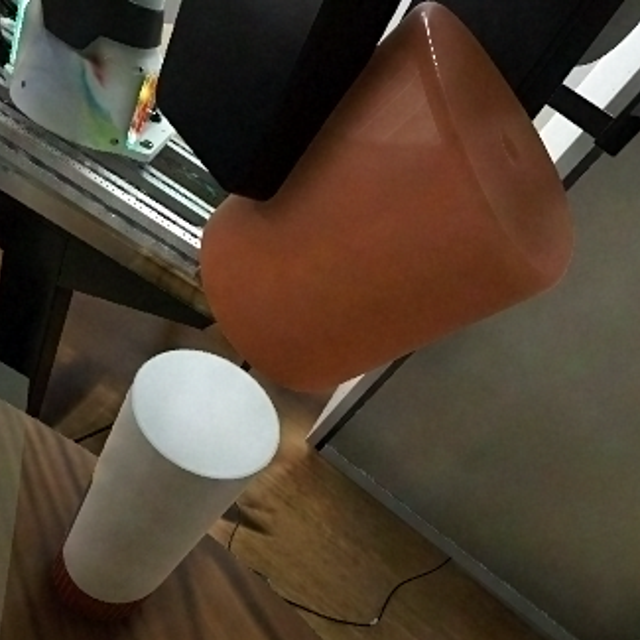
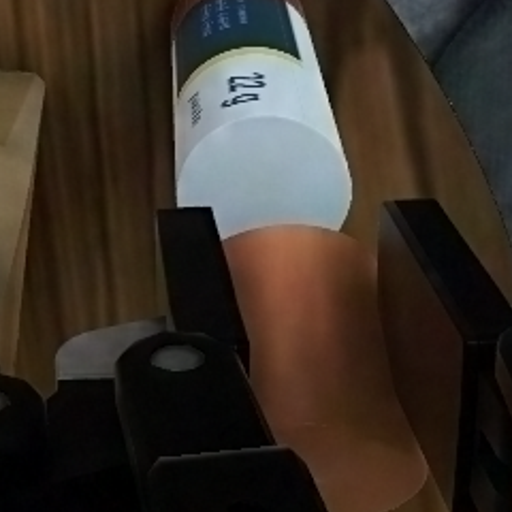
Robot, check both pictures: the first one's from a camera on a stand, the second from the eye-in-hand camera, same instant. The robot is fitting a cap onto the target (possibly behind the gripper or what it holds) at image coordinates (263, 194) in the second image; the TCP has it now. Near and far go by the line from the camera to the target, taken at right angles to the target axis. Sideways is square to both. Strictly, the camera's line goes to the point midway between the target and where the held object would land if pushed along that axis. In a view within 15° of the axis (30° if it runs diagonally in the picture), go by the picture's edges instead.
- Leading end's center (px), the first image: (287, 293)
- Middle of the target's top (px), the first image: (210, 408)
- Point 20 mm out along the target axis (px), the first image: (263, 326)
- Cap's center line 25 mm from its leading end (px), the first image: (461, 181)
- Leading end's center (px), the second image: (277, 288)
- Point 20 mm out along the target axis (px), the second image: (273, 260)
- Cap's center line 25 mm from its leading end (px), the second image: (305, 451)
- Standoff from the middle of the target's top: 26.7 mm
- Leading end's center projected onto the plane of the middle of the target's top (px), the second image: (263, 196)
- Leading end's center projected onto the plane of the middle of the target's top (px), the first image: (211, 410)

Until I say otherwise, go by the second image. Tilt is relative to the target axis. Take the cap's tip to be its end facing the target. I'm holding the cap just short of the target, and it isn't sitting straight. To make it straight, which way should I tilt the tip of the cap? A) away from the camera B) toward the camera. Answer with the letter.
A

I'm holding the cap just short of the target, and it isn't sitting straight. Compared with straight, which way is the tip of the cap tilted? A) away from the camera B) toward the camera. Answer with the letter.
B

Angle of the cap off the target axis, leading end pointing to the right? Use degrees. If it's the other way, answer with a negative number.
-0.8

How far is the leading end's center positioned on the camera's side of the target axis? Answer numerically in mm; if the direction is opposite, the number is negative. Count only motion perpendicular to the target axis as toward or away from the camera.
-0.4
